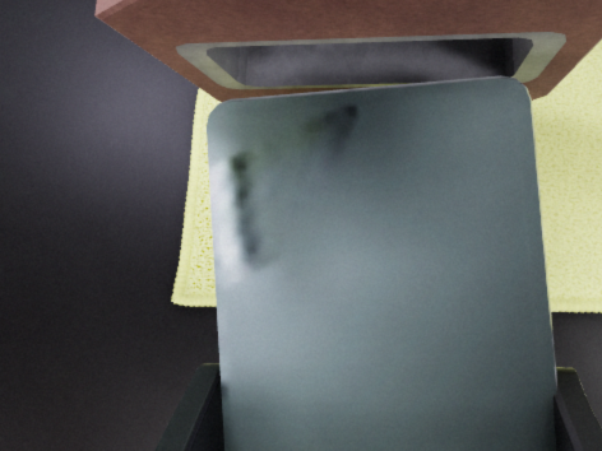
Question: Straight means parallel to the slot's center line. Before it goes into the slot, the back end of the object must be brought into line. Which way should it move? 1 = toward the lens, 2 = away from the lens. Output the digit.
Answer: 1
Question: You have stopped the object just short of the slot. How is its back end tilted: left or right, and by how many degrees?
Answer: Right, 5°
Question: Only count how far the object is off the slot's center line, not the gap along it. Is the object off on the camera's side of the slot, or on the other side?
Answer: the camera's side
